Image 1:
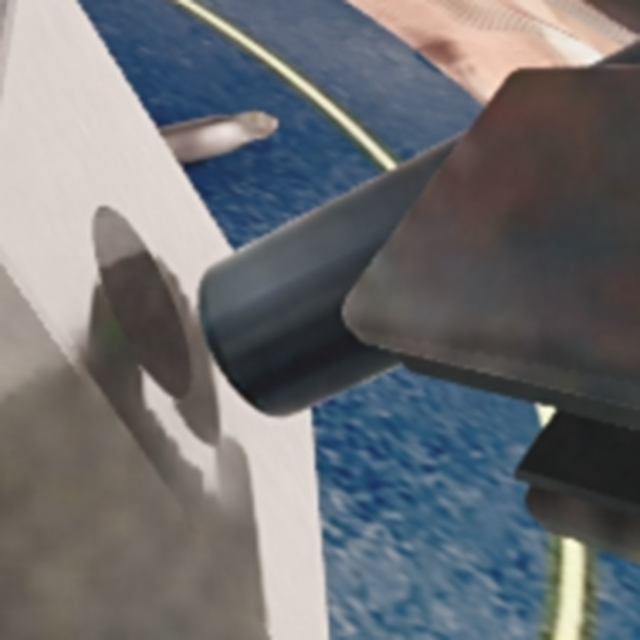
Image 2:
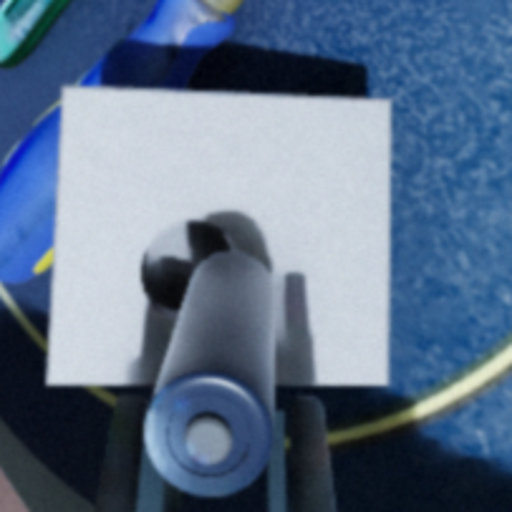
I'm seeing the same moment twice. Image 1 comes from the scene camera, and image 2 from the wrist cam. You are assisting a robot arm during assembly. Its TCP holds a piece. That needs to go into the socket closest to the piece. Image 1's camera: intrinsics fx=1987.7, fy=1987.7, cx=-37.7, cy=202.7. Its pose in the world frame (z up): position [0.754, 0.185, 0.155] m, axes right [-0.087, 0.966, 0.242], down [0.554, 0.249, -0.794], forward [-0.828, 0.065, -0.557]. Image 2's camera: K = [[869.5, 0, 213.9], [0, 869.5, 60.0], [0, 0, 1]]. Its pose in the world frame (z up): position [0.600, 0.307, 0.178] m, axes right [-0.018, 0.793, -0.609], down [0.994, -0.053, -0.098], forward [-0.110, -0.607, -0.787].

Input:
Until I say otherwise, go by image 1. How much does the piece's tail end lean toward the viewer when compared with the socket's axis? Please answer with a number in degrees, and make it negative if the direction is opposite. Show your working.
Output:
If it were straight, the piece would be seen about 75° from end-on
It's seen about 61° from end-on
Its tail end leans 75 - 61 = 14° toward the viewer, so its leading end points away from the viewer
=> 14
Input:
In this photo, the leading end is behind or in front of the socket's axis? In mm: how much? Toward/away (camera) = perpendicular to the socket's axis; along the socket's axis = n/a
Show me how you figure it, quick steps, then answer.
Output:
Leading end at (246,342), socket at (142,301)
Gap along the axis ≈ 6.4 mm
Pushed straight in, it lands at (176,370)
Its miss has a component of 4.5 px away from the viewer
Scale that way ≈ 3.48 px/mm
Offset = 4.5 / 3.48 = 1.3 mm
=> behind, 1.3 mm
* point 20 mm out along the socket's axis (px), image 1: (364,208)
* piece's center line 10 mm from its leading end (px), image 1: (345,293)
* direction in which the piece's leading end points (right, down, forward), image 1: [-0.71, 0.43, 0.56]
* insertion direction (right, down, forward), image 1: [-0.85, 0.39, 0.35]
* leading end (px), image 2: (231,292)
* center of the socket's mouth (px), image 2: (191,271)
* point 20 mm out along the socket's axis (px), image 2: (205,289)
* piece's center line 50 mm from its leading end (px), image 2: (206,440)
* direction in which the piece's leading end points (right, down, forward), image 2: [0.07, -0.05, 1.00]
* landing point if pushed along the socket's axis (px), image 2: (226,286)
